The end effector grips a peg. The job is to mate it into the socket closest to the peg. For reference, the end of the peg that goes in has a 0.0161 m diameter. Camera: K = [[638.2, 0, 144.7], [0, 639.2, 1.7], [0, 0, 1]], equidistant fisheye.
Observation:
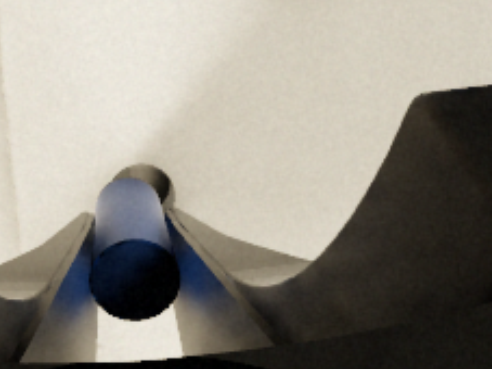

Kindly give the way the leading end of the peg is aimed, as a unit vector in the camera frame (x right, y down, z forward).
[-0.05, 0.05, 1.00]

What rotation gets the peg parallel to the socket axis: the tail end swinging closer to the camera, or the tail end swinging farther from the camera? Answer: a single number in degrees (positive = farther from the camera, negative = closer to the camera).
0

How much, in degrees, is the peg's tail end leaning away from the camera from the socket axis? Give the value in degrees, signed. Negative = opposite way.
0

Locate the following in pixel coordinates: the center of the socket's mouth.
x=141, y=196

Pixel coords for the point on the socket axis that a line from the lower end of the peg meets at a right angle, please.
x=141, y=197

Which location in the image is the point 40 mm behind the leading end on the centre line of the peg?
x=132, y=262

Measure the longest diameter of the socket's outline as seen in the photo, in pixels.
67 px

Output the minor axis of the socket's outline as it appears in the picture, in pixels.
64 px

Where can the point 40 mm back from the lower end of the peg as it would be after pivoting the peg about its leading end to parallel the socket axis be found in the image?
x=132, y=262

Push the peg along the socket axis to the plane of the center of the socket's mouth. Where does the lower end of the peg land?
x=128, y=206

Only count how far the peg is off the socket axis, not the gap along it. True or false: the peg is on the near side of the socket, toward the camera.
False

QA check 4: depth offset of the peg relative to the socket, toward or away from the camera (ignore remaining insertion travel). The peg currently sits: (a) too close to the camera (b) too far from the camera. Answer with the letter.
b

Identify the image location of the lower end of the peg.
x=128, y=207

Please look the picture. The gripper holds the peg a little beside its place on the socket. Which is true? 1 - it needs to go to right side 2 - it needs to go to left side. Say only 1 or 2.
1

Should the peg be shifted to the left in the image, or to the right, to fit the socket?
It should be shifted to the right.

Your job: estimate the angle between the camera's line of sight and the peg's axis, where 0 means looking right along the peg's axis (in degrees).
16 degrees

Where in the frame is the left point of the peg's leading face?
x=96, y=210
